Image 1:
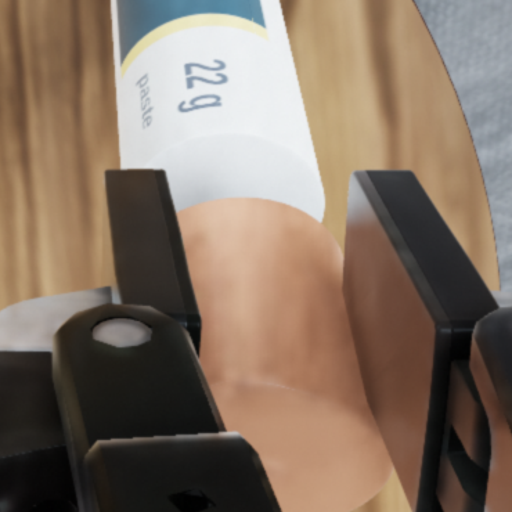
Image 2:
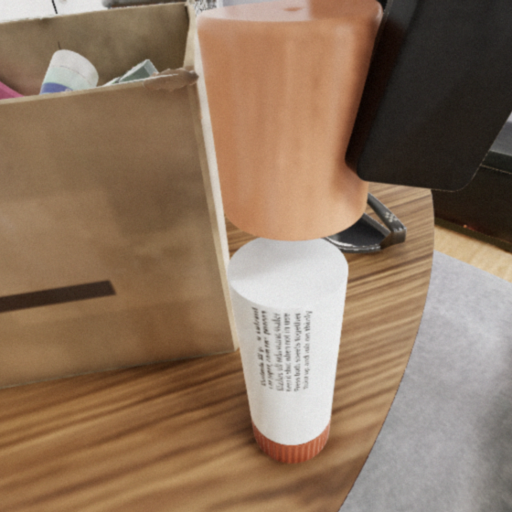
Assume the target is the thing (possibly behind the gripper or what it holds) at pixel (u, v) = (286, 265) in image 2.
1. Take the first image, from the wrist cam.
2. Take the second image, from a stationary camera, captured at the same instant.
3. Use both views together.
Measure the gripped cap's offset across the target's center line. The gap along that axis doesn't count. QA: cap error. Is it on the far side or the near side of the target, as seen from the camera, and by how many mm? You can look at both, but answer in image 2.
Far side, 0.9 mm
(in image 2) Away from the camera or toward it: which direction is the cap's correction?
Toward the camera.
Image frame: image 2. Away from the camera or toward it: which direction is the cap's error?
Away from the camera.
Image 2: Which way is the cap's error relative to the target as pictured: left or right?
Right
